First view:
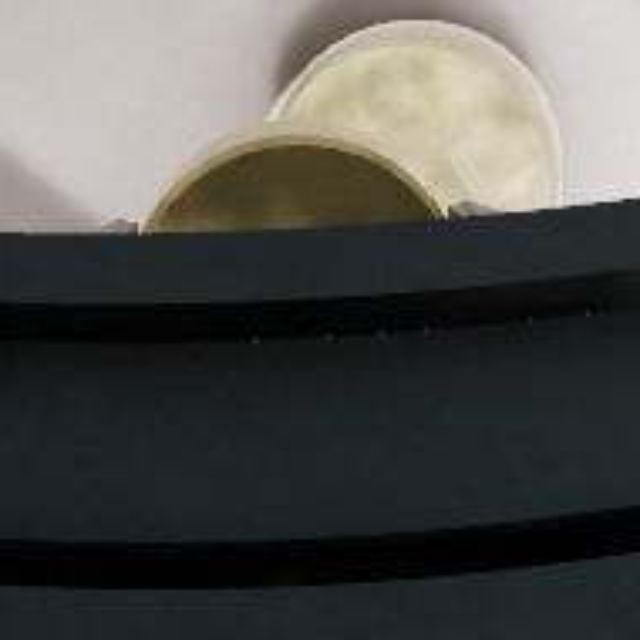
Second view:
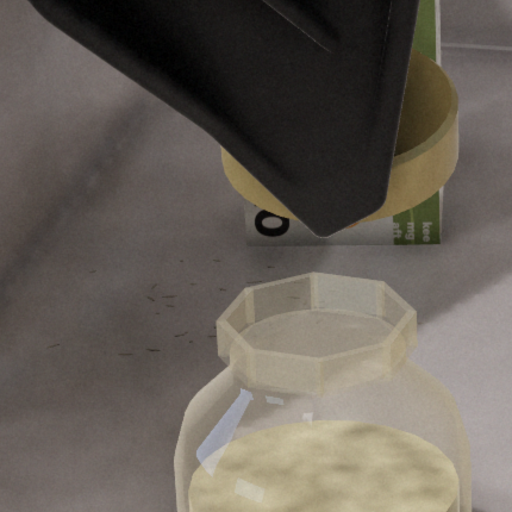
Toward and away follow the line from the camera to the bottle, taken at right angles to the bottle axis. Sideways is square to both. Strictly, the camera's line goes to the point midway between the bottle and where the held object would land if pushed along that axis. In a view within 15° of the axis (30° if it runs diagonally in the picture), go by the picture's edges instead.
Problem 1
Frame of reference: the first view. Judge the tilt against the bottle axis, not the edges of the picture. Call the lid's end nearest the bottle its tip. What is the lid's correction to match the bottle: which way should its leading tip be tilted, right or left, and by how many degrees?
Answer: Right, 10.5 degrees
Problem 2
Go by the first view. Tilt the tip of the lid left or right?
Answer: Right
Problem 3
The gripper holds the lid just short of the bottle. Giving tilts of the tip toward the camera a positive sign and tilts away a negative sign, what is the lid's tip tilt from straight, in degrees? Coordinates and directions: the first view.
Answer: -6.4°
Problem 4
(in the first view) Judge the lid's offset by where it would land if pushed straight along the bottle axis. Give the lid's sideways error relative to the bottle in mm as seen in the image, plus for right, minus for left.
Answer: -8.6 mm
